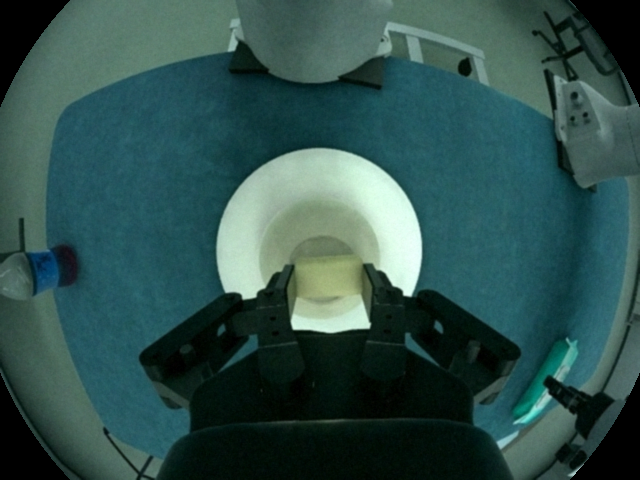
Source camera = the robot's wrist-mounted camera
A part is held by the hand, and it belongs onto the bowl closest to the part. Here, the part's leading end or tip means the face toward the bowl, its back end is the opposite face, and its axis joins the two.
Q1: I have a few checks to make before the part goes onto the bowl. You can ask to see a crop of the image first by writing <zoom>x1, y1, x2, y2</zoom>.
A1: <zoom>260, 190, 400, 330</zoom>
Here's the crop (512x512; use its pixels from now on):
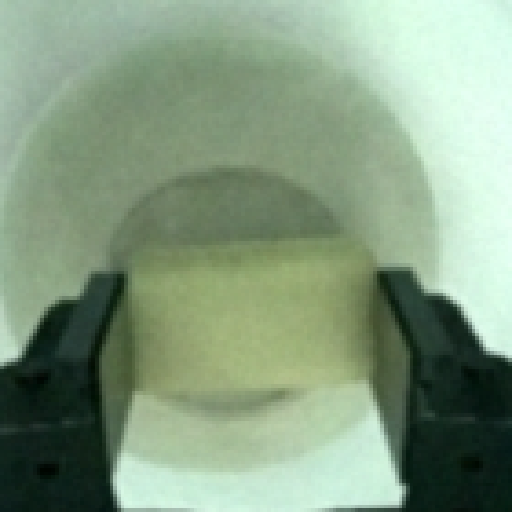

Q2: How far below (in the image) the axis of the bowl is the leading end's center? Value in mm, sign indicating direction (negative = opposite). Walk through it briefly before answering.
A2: Leading end at (251, 301), bowl at (228, 295)
Gap along the axis ≈ 10.1 mm
Pushed straight on, it lands at (246, 290)
Its miss has a component of 5.0 px up in the image
Scale that way ≈ 4.93 px/mm
Offset = 5.0 / 4.93 = 1.0 mm
Answer: -1.0

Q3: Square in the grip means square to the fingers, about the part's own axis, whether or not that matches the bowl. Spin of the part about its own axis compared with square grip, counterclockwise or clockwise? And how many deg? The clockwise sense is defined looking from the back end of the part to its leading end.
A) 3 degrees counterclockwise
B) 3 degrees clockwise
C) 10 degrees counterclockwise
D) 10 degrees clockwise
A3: A

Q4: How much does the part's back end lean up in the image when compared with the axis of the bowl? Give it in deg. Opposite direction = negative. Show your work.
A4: Leading end at (251, 301)
10 mm back along its center line: (252, 320)
If it were straight, that would be at (255, 314)
The difference has a component of 5.7 px down in the image
At about 5.52 px/mm, that's 5.7 / 5.52 = 1.0 mm
Its back end leans asin(1.0 / 10) = 6° that way, so its leading end points up in the image
Answer: -6

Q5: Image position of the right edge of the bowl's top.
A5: (353, 293)

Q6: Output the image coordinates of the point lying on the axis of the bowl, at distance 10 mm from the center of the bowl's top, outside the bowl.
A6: (231, 307)

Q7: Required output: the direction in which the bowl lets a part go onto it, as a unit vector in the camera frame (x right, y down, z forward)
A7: [-0.05, -0.09, 0.99]

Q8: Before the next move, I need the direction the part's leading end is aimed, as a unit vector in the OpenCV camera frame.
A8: [0.02, -0.20, 0.98]
